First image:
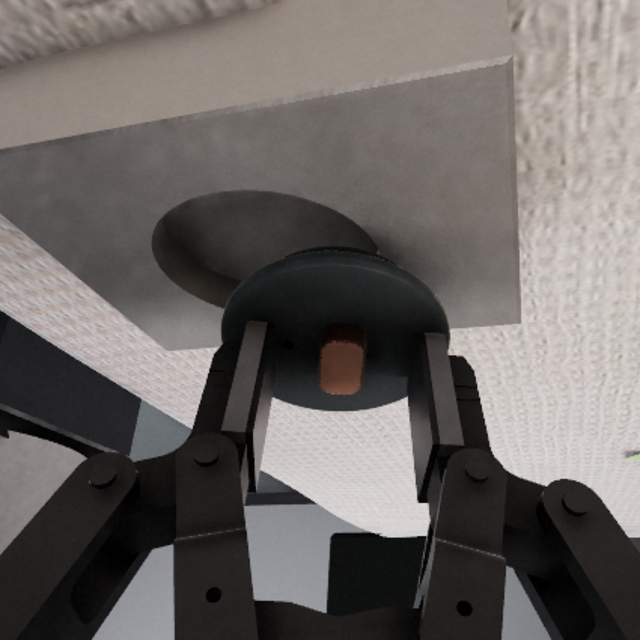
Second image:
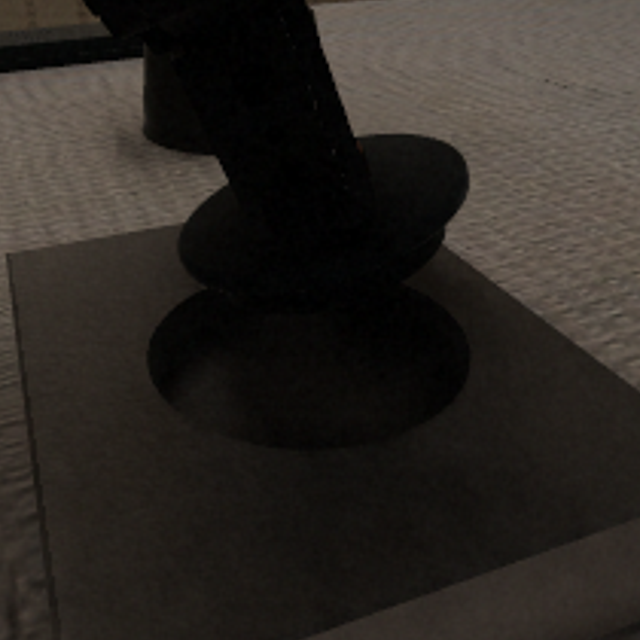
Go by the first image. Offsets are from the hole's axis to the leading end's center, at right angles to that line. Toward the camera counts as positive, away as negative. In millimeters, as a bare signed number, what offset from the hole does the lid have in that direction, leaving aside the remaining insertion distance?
-5.6
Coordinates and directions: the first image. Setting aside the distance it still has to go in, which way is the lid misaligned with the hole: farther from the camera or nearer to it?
Farther
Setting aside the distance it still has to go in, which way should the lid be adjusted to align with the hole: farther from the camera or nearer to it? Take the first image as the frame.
Nearer
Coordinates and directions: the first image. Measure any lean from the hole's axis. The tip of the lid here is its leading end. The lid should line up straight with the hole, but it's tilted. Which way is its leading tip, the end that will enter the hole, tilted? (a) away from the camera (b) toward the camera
a
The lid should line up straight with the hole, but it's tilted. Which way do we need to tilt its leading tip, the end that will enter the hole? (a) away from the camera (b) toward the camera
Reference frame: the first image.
b
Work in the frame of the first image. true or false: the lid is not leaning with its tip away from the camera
false
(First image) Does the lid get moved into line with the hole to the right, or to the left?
left
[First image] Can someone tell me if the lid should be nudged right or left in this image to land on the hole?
It should be nudged left.
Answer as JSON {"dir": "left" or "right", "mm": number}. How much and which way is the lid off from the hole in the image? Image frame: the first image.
{"dir": "right", "mm": 20.1}
